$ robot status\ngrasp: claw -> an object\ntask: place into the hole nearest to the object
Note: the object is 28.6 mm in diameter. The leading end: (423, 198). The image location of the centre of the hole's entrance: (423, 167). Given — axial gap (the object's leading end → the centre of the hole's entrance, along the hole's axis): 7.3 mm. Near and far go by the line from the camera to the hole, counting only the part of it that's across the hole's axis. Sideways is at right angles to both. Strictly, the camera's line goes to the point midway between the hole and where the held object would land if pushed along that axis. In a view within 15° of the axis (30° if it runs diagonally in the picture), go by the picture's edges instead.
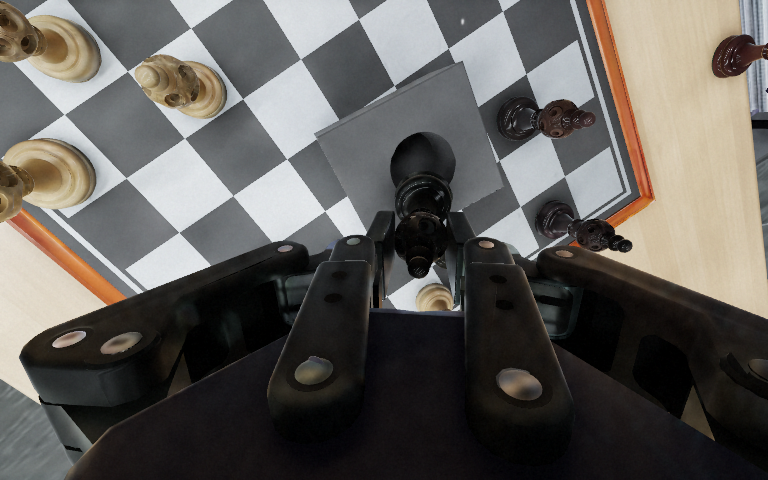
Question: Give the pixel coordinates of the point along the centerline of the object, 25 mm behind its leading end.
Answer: (422, 218)
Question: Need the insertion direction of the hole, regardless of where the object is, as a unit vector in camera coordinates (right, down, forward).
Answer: [-0.21, -0.32, 0.92]
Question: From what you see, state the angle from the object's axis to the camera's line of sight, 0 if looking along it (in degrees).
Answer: 21
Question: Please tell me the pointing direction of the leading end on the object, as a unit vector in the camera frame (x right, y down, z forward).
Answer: [0.11, -0.47, 0.88]
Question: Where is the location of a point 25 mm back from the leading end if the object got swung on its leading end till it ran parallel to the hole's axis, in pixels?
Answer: (441, 210)
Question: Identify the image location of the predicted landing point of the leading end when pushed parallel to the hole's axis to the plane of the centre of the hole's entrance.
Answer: (418, 195)
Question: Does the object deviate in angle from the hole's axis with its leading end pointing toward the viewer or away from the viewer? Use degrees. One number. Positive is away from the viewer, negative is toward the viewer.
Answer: 12
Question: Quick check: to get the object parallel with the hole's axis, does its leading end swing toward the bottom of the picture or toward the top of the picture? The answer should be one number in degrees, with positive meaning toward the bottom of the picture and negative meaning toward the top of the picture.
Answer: 16
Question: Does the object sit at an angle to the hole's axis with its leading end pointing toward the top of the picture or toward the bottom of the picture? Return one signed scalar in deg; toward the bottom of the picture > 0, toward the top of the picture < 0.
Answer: -16
